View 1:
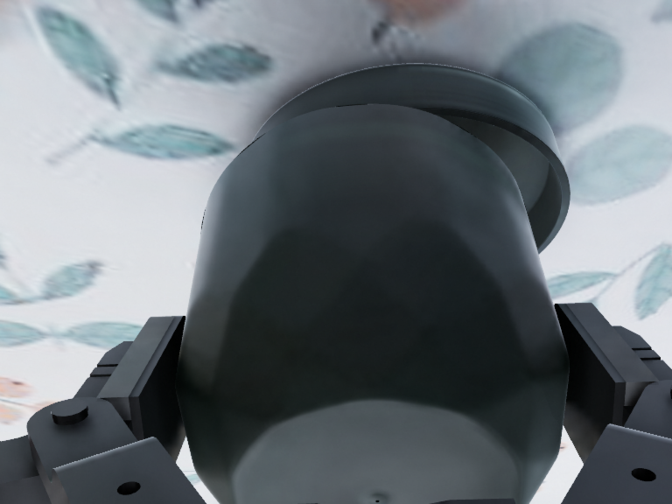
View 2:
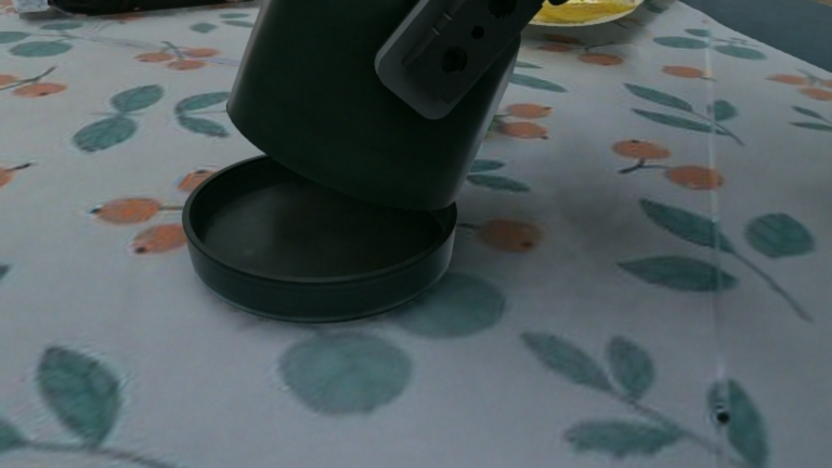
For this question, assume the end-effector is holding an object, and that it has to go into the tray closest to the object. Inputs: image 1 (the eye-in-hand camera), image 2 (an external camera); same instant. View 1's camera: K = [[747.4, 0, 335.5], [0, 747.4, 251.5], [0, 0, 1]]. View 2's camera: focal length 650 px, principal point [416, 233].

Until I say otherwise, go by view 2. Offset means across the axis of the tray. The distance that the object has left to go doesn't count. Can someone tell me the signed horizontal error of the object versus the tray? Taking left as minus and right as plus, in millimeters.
+8 mm

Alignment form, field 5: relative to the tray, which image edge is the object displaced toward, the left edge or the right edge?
Right edge

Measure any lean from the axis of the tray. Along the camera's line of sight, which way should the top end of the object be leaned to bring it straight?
Toward the camera

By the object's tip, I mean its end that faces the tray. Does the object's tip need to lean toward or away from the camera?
It needs to lean away from the camera.

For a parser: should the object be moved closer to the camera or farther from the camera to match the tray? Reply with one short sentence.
It should be moved closer to the camera.

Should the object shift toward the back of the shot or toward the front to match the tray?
Toward the front

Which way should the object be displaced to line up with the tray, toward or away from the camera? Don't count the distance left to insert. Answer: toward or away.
toward

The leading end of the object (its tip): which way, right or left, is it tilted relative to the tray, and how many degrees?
Left, 21°
